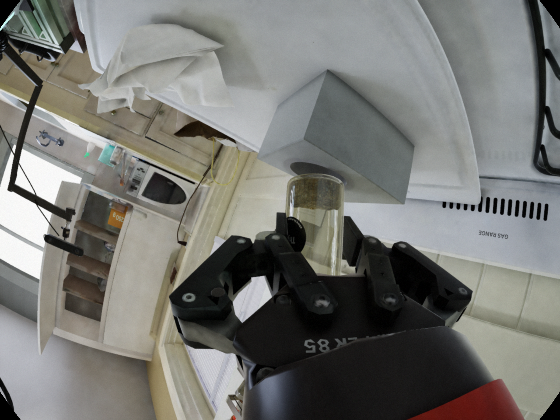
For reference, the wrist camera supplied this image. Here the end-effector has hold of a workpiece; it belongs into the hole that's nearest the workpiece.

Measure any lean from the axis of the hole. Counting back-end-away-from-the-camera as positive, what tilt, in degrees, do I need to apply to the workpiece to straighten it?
1.9 degrees

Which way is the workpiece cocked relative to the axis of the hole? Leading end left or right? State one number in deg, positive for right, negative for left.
-15.0

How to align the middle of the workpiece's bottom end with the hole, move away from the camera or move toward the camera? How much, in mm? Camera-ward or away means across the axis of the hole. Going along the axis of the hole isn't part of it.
Unclear from this view: somewhere between 3.0 mm away and 14.0 mm away. A closer look or another angle would help.
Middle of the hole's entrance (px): (317, 175)
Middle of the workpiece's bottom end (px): (315, 180)
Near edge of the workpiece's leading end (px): (318, 172)
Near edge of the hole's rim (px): (321, 165)
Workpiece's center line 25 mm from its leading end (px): (314, 213)
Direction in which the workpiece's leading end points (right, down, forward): [0.07, -0.98, 0.16]
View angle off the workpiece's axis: 72.8°
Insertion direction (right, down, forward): [0.33, -0.94, 0.11]
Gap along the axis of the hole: 6.5 mm
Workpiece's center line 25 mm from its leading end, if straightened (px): (305, 211)
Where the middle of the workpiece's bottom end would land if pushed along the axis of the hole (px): (318, 173)
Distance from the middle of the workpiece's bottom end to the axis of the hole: 5.9 mm
